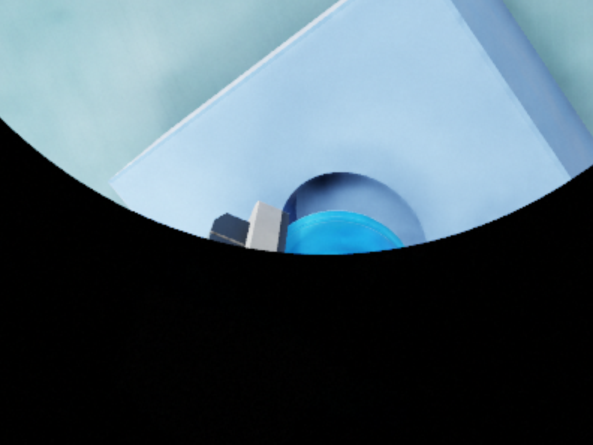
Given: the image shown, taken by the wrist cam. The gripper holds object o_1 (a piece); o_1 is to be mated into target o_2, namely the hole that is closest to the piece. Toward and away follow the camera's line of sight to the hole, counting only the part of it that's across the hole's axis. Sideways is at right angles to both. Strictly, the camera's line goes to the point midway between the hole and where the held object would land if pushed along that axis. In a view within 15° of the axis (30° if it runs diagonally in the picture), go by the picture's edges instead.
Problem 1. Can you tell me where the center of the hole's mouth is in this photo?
[351, 243]

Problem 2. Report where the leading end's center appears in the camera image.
[337, 279]

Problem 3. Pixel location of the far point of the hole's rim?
[320, 295]

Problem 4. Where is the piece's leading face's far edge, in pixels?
[306, 338]

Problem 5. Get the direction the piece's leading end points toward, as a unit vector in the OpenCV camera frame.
[0.02, -0.48, 0.88]

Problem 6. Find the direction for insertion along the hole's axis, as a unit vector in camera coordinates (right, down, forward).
[0.32, -0.50, 0.80]

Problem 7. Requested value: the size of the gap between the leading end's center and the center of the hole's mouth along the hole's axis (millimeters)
10.4 mm

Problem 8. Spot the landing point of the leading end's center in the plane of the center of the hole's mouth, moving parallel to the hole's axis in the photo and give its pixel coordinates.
[351, 254]

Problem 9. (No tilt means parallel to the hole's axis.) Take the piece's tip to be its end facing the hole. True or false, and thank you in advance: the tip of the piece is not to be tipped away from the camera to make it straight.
True

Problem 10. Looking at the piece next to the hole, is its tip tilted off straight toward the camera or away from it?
Its tip is tilted off away from the camera.

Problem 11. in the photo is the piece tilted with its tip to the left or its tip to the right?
left

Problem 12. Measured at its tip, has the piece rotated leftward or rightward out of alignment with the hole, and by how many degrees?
Leftward, 14.8°

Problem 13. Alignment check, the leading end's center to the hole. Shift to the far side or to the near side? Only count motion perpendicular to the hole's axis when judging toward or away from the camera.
Near side
